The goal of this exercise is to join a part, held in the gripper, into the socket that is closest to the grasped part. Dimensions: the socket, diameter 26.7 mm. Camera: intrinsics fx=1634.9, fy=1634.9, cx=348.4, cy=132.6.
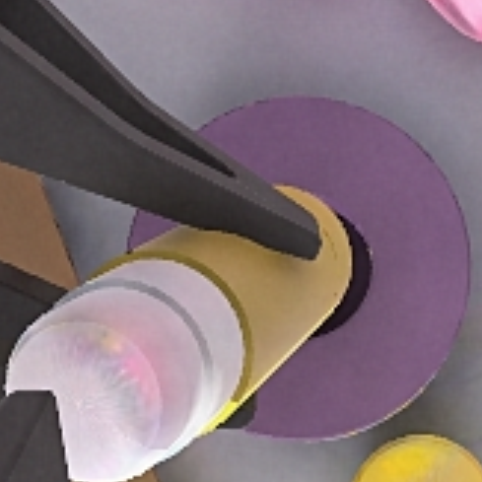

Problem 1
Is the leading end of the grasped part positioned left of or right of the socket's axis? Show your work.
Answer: Bottom at [279, 258], socket at [297, 264]
Gap along the axis ≈ 18.5 mm
Pushed straight in, it lands at [286, 269]
Its miss has a component of 10.8 px left
Scale that way ≈ 5.6 px/mm
Offset = 10.8 / 5.6 = 1.9 mm
Answer: left
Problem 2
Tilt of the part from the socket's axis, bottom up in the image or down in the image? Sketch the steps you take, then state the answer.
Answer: Bottom at [279, 258]
50 mm back along its center line: [196, 318]
If it were straight, that would be at [254, 217]
The difference has a component of 99.2 px down in the image
At about 7.28 px/mm, that's 99.2 / 7.28 = 13.6 mm
Its rear end leans asin(13.6 / 50) = 16° that way, so its bottom points up in the image
Answer: up
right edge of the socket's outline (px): [372, 264]
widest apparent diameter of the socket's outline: 149 px
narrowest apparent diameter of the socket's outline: 147 px
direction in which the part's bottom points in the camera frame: [0.19, -0.09, 0.98]
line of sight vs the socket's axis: 7°
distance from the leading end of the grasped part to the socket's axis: 2.1 mm
